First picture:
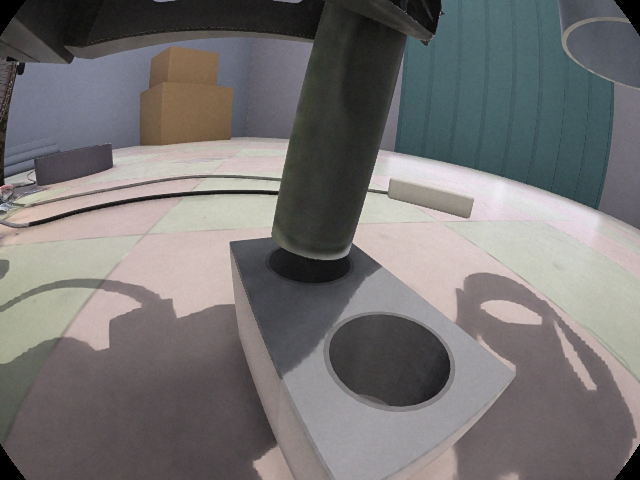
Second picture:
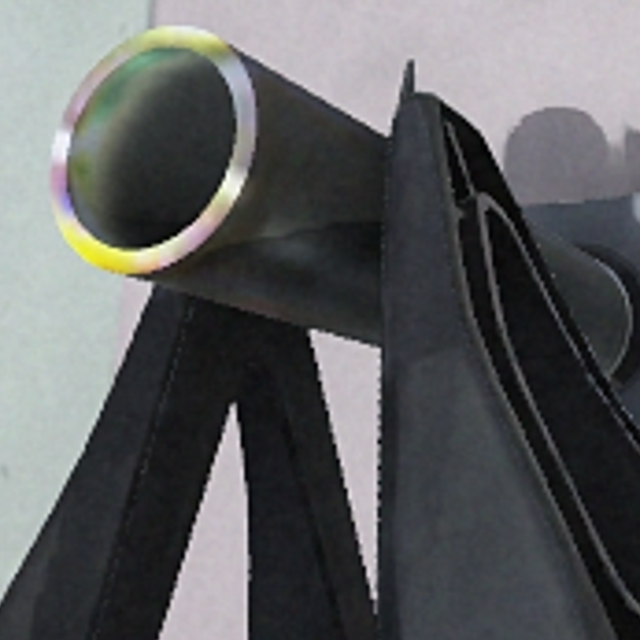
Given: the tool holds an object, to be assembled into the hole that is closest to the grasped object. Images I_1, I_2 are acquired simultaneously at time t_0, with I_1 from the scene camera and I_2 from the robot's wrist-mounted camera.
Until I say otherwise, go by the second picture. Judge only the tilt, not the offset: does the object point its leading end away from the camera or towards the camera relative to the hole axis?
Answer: Away
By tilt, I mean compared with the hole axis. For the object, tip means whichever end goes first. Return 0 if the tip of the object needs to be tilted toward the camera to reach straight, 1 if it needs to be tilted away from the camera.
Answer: 0
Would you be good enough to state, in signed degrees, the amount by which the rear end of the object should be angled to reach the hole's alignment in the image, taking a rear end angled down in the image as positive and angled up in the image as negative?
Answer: +8°
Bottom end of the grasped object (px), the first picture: x=310, y=240
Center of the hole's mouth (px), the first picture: x=309, y=260
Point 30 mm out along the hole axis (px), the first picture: x=317, y=157
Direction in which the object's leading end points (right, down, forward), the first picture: [-0.23, 0.90, 0.38]
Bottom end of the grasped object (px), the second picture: x=562, y=324
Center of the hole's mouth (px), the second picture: x=579, y=324
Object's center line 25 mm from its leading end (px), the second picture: x=496, y=295
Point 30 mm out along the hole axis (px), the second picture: x=493, y=320
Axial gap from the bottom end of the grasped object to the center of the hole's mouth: 0.7 cm
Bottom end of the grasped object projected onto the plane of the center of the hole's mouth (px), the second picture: x=579, y=324
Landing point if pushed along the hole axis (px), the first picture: x=309, y=260
